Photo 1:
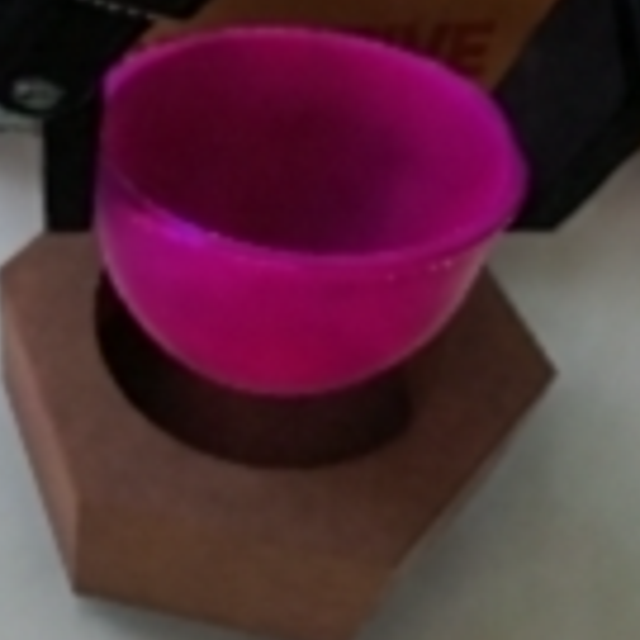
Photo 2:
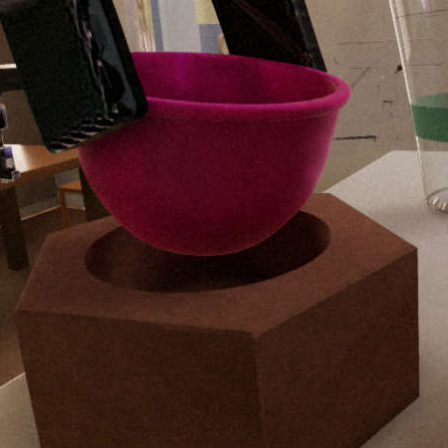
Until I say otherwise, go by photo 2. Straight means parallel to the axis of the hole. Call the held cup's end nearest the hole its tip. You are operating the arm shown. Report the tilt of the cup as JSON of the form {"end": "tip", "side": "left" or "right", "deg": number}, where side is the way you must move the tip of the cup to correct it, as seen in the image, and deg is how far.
{"end": "tip", "side": "right", "deg": 9}

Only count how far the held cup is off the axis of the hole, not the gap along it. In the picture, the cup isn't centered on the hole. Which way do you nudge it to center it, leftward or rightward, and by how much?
Rightward, 1.7 mm

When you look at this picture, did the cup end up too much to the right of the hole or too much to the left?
left

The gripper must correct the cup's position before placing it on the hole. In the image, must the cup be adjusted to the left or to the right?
To the right

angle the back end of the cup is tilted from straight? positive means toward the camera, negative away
+9°

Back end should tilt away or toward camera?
away

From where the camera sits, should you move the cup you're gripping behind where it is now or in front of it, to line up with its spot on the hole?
In front

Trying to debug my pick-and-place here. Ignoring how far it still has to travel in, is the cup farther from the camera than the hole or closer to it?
Farther

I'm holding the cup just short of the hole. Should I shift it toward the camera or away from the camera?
I should shift it toward the camera.
